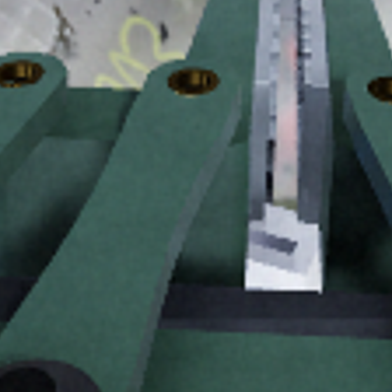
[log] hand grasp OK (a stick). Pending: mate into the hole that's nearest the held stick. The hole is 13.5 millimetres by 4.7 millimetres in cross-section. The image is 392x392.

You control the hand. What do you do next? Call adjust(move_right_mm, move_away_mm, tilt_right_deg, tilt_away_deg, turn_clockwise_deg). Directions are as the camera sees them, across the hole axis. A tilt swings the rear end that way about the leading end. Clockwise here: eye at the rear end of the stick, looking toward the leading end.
adjust(-1.8, 4.4, -1, -1, 17)
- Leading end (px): [277, 198]
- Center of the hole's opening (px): [268, 241]
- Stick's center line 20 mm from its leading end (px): [281, 124]
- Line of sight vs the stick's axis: 52 degrees
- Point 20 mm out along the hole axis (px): [271, 173]
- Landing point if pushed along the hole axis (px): [275, 254]
